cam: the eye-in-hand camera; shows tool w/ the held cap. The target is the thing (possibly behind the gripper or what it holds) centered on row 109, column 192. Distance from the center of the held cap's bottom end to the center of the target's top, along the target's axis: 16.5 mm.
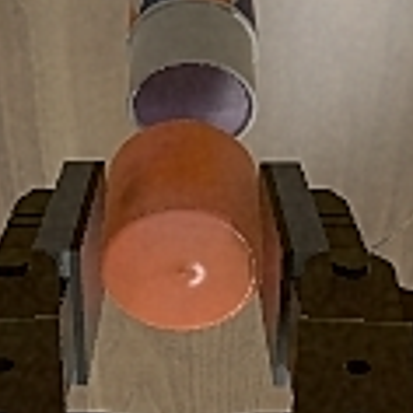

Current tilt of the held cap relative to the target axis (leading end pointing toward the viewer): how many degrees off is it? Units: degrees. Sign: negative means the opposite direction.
-13.5

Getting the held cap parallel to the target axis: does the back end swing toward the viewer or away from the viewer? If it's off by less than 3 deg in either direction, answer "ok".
Away

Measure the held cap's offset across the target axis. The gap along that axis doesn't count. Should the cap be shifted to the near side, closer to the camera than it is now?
Yes

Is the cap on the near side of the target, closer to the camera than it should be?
No

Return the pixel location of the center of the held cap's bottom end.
[182, 184]

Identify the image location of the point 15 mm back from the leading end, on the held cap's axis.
[181, 235]

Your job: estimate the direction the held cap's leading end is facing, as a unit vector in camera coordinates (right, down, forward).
[0.02, -0.55, 0.83]

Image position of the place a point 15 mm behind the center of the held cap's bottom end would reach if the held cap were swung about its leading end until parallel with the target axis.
[181, 250]

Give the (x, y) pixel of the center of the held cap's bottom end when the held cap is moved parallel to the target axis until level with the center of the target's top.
[183, 121]

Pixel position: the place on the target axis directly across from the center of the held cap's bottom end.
[191, 173]
